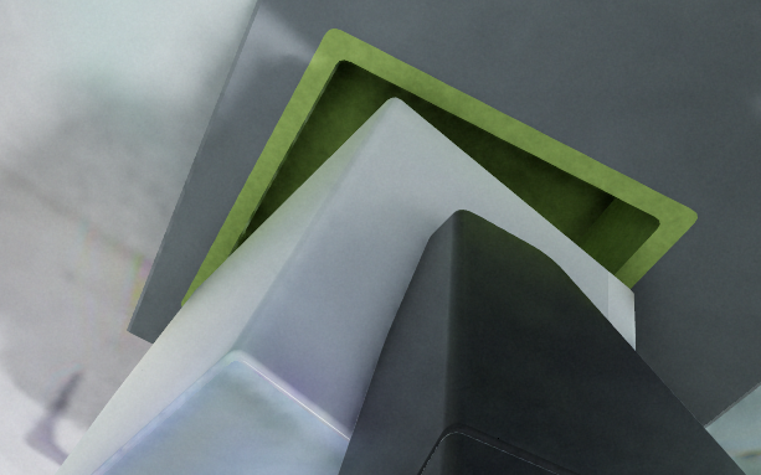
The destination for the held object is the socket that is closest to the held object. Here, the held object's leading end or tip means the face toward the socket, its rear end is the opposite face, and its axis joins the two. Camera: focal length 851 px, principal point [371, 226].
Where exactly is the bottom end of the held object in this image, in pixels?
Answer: [397, 292]
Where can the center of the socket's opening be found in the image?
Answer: [405, 267]
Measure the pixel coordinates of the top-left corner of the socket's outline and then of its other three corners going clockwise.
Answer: [329, 39], [663, 223], [462, 436], [204, 303]
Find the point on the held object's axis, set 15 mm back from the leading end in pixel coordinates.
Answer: [364, 376]
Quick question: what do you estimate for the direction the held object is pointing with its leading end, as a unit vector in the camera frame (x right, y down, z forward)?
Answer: [0.25, -0.49, 0.84]
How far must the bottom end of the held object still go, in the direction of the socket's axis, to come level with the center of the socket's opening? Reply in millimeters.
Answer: 4.6 mm
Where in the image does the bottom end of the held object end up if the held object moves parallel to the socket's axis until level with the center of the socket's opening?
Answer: [406, 267]
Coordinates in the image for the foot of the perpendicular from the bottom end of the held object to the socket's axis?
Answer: [397, 292]
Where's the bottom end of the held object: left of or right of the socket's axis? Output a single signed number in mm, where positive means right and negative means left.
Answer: 0.1
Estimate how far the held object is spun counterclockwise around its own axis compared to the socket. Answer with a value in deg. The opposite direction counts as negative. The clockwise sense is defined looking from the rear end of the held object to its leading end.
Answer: -12
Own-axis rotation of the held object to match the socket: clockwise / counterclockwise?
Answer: Counterclockwise
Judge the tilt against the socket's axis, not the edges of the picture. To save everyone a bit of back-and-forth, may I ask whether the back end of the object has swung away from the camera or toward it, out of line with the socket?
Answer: Toward
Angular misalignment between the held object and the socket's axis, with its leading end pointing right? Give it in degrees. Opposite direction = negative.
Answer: 2
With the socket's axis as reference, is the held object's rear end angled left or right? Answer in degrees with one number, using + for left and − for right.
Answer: 2
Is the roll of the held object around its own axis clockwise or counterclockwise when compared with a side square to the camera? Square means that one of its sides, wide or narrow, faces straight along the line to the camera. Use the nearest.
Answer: Clockwise
